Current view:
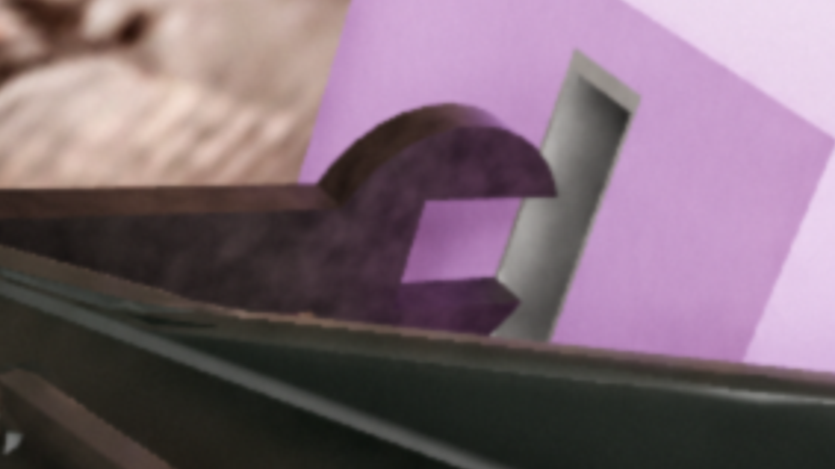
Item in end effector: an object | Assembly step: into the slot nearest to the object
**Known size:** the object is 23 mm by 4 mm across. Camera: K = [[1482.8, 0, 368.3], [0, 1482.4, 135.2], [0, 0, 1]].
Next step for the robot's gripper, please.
Swing the object's back end 3° toward the top of the picture and 3° away from the viewer, pivoting on its leading end. Then guide it straight in.
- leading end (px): (525, 238)
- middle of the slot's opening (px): (547, 237)
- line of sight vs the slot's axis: 52°
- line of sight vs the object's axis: 50°
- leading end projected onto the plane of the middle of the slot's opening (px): (547, 238)
